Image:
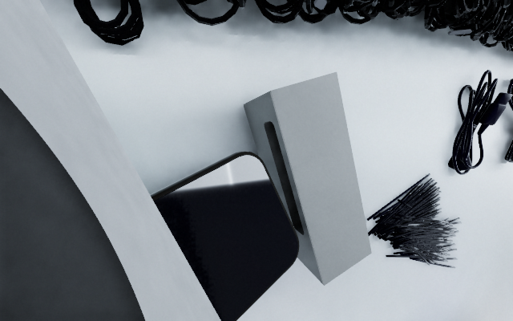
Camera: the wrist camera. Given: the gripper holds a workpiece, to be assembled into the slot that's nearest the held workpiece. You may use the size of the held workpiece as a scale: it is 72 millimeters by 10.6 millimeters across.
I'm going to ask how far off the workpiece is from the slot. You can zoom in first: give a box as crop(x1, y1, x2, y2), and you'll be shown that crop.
crop(130, 30, 420, 320)
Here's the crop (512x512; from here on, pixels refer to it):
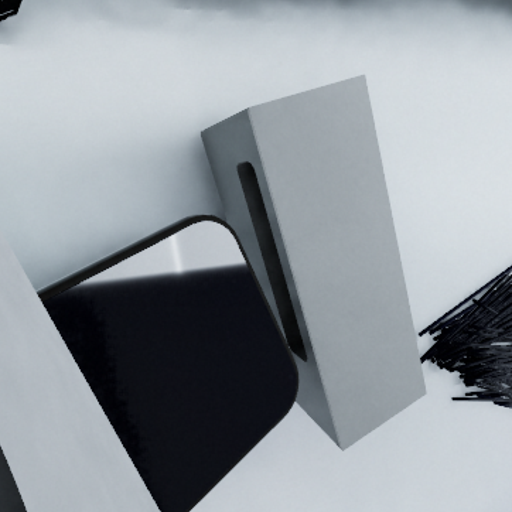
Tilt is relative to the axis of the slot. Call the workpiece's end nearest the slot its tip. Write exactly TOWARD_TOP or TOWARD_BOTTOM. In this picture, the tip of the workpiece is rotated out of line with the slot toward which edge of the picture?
TOWARD_TOP
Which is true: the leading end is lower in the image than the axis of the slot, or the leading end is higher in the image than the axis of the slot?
lower
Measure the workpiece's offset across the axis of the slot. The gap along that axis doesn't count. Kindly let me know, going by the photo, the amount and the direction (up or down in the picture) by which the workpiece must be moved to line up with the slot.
Up, 8 mm
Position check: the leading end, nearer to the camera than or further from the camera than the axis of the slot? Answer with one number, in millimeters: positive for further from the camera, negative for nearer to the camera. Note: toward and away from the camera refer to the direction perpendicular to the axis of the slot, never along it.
-1
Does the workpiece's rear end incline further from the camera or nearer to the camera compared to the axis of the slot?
nearer
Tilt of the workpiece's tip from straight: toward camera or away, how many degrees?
Away, 10°
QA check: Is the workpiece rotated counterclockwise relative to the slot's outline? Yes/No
Yes
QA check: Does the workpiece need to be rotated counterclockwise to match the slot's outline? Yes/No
No
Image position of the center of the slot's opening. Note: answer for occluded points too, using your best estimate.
(272, 266)
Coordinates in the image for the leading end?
(261, 299)
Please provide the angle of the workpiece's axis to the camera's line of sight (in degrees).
62
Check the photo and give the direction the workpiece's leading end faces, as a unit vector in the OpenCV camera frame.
[0.77, -0.43, 0.47]
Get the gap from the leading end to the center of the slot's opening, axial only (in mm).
9
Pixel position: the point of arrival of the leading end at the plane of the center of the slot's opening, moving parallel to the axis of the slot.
(284, 288)
